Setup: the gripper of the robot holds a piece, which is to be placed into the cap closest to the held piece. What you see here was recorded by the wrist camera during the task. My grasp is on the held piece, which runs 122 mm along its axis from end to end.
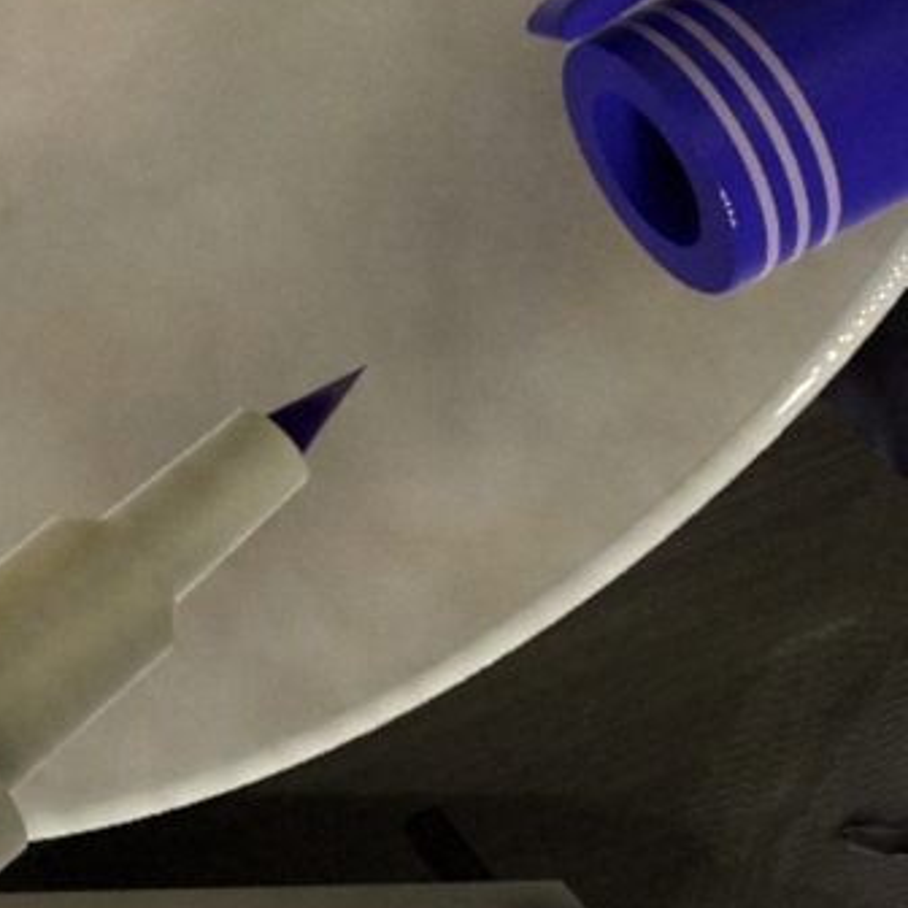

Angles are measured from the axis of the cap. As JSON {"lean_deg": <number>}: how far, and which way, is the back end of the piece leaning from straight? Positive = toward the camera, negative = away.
{"lean_deg": 12.8}
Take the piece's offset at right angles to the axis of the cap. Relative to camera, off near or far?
Near
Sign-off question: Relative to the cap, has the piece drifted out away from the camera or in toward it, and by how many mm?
In toward the camera, 8.7 mm
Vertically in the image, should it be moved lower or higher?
Higher
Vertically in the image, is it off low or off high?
Low
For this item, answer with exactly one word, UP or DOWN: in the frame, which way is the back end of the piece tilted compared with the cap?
DOWN
